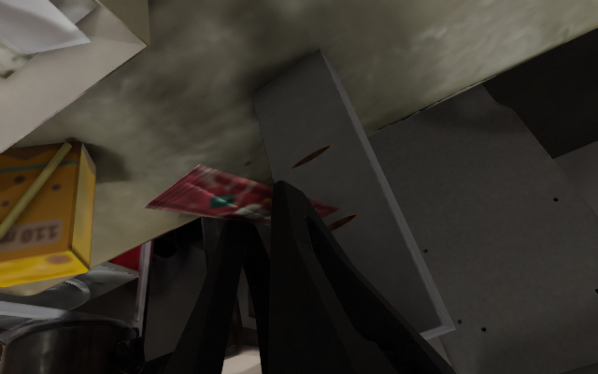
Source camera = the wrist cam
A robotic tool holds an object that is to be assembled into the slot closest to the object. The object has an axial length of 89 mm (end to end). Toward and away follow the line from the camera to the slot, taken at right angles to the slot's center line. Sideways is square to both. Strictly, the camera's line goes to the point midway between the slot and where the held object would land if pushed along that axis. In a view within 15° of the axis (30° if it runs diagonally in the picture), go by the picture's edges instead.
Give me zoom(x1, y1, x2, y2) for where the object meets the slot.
zoom(150, 60, 390, 300)
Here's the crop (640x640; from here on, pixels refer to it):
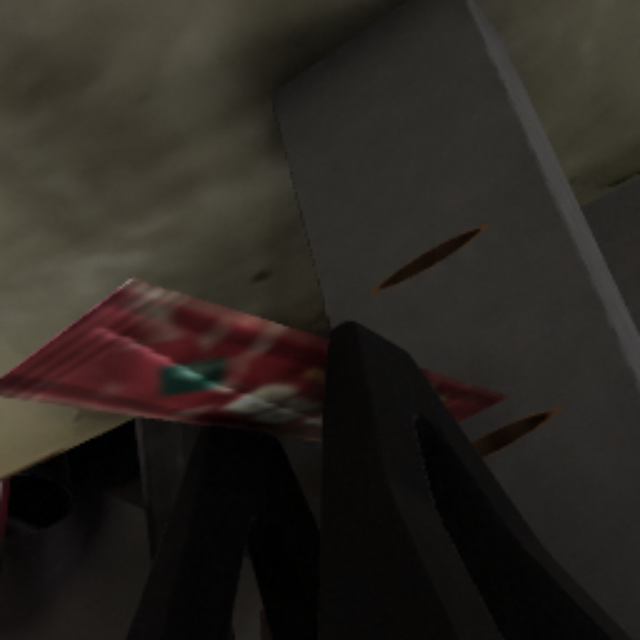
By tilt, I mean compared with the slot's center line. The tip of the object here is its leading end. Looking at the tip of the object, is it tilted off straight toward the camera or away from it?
Away
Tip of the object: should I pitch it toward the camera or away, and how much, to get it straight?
Toward, 6°
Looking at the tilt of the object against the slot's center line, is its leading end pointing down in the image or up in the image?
up
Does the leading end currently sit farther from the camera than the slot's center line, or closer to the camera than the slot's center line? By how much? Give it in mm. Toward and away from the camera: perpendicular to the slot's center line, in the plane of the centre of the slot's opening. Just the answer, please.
2.5 mm farther
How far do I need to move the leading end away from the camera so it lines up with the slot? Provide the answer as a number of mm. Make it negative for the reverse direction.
-2.5
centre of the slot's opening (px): (491, 443)
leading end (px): (453, 425)
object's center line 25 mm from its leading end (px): (378, 408)
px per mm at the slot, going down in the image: 5.4
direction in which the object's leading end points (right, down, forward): [0.51, 0.18, 0.84]
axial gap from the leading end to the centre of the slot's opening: 10.1 mm
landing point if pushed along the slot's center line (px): (478, 441)
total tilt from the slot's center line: 11 degrees
